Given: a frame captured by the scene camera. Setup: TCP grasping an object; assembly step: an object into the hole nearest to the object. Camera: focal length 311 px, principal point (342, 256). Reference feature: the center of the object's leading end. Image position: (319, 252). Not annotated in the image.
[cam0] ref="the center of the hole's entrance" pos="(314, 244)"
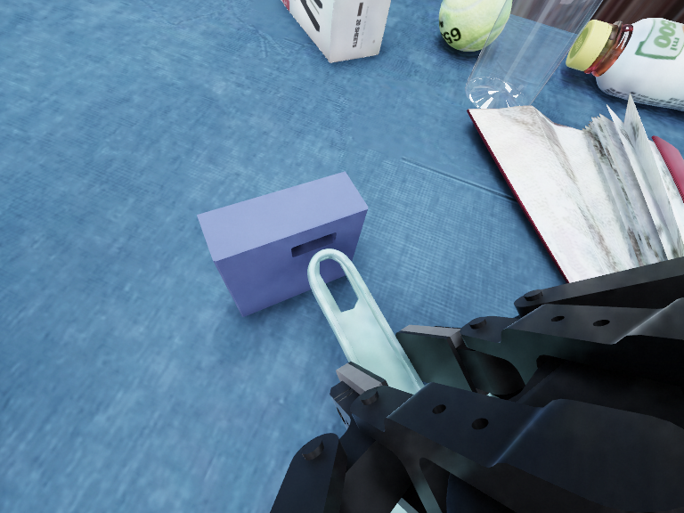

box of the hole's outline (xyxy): [291, 231, 337, 258]
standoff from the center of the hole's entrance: 5 mm
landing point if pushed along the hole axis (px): (314, 244)
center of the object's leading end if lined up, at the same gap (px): (318, 252)

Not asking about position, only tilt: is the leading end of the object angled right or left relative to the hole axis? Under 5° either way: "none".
none

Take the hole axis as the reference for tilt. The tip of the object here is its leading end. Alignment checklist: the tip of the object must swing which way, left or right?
right

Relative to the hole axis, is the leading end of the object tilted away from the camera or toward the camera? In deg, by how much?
toward, 13°
